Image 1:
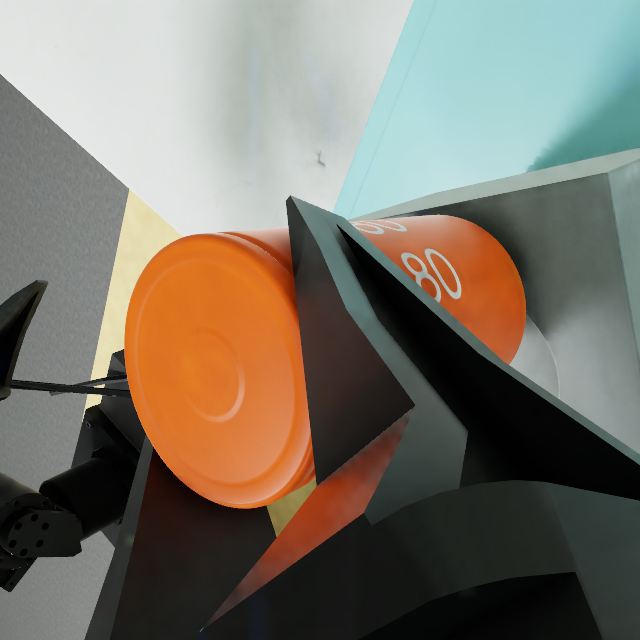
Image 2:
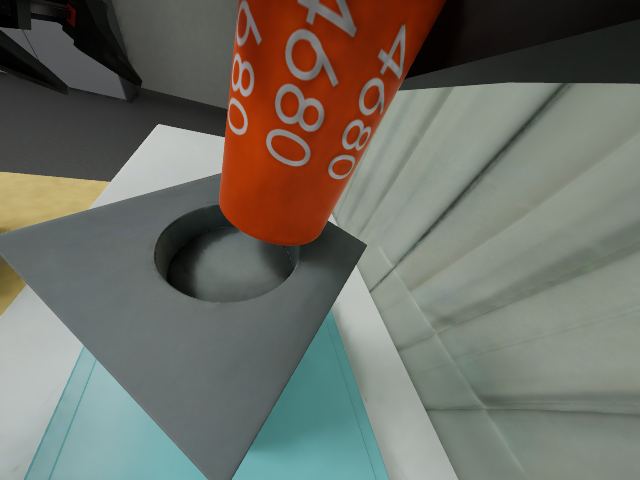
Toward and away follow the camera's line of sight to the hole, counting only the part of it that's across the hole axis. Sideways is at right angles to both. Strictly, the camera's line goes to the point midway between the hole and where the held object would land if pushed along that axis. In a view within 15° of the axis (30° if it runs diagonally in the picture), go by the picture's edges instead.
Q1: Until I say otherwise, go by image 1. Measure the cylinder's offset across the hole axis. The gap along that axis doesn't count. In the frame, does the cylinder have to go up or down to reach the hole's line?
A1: It has to go down in the frame.

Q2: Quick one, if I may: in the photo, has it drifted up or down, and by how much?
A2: Up, 18.2 mm

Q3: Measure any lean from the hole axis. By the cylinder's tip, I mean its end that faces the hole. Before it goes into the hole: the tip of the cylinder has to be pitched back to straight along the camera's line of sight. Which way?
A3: Toward the lens

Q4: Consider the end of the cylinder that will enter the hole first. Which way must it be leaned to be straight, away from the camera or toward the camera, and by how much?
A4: Toward the camera, 6°

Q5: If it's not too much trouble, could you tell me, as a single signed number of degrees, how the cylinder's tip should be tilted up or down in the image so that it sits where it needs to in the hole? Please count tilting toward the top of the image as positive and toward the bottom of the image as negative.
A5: +6°

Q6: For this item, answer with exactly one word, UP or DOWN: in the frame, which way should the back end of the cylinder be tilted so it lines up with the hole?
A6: DOWN

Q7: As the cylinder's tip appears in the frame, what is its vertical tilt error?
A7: Tip tilted down
